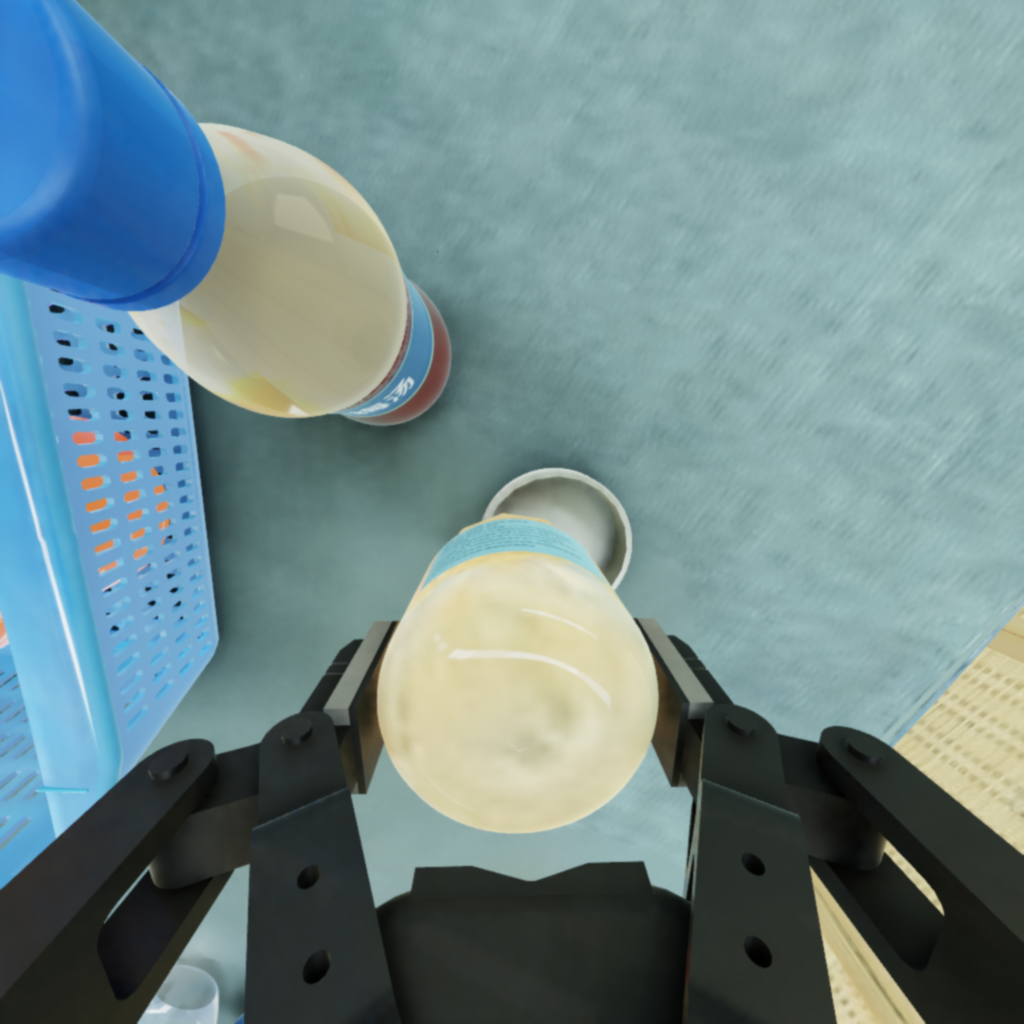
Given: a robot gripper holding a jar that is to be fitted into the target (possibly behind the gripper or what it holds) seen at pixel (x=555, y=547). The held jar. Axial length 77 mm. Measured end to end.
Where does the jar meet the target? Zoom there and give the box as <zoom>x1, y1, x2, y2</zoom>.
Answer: <zoom>280, 260, 740, 720</zoom>
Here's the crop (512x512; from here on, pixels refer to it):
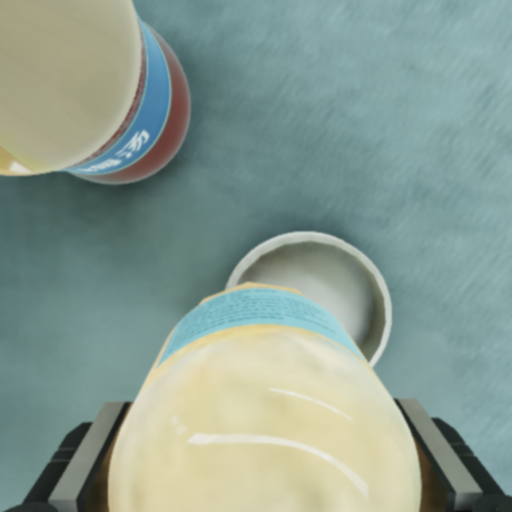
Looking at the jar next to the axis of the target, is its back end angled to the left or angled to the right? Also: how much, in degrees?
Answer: 0°
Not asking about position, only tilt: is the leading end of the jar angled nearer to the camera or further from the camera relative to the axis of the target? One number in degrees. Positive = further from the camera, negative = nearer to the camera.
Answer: -1
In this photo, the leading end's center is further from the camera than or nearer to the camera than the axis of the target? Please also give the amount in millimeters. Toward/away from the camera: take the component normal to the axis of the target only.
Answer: further, 5.8 mm
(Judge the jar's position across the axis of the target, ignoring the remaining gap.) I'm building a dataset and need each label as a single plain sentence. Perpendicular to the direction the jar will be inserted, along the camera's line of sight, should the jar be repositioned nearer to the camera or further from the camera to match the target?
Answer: It should be repositioned nearer to the camera.
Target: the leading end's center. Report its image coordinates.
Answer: (258, 368)
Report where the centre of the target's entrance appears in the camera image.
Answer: (306, 320)
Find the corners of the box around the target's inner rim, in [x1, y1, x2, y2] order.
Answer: [226, 241, 385, 394]
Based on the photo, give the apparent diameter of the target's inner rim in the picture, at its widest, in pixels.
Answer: 159 px
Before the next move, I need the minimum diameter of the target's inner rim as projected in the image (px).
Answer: 150 px
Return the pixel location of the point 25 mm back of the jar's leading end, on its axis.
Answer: (260, 402)
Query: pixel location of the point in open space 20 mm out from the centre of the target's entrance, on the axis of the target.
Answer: (313, 336)
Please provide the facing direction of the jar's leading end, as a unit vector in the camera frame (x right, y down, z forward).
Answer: [-0.02, -0.21, 0.98]
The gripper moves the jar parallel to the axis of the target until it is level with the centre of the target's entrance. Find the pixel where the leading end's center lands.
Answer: (257, 344)
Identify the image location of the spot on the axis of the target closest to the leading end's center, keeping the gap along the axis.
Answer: (314, 340)
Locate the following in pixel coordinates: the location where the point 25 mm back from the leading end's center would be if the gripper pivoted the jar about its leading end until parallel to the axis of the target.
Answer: (259, 401)
